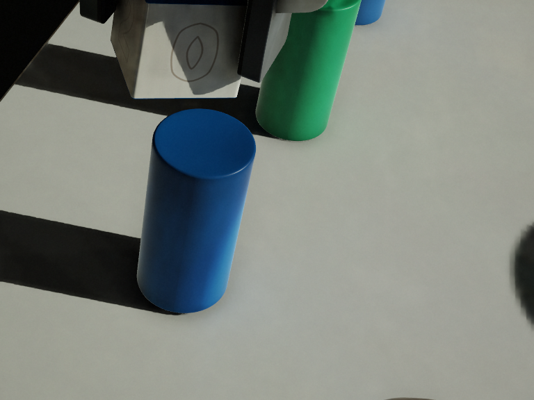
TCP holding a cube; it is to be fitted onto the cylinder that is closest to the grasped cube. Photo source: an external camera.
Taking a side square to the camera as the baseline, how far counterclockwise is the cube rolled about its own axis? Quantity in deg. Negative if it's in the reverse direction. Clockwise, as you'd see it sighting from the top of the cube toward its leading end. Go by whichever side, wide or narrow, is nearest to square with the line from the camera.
18
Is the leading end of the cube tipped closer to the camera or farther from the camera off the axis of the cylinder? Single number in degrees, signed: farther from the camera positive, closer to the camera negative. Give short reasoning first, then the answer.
Leading end at [172, 67]
20 mm back along its center line: [183, 5]
If it were straight, that would be at [179, 8]
The difference has a component of 3.3 px farther from the camera
At about 2.14 px/mm, that's 3.3 / 2.14 = 1.5 mm
Its top leans asin(1.5 / 20) = 4° that way, so its leading end points closer to the camera
So: -4
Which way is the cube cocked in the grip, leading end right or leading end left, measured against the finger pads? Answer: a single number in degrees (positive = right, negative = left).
0
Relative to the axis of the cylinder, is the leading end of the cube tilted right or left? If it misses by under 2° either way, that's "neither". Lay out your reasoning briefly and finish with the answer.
Leading end at [172, 67]
20 mm back along its center line: [183, 5]
If it were straight, that would be at [179, 8]
The difference has a component of 3.6 px right
At about 3.77 px/mm, that's 3.6 / 3.77 = 1.0 mm
Its top leans asin(1.0 / 20) = 3° that way, so its leading end points left
So: left
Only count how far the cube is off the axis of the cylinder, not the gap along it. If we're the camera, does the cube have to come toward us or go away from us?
toward us
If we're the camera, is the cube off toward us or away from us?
away from us
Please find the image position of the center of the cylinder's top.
[204, 141]
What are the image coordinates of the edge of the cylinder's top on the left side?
[152, 134]
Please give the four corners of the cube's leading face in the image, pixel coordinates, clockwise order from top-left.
[109, 38], [210, 39], [237, 98], [129, 99]
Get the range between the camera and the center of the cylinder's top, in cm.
28.4 cm
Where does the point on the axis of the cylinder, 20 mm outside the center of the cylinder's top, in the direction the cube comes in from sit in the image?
[213, 86]
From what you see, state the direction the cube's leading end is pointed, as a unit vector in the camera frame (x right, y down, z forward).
[-0.20, 0.75, 0.63]
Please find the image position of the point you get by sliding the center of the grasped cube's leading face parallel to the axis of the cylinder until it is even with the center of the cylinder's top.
[168, 108]
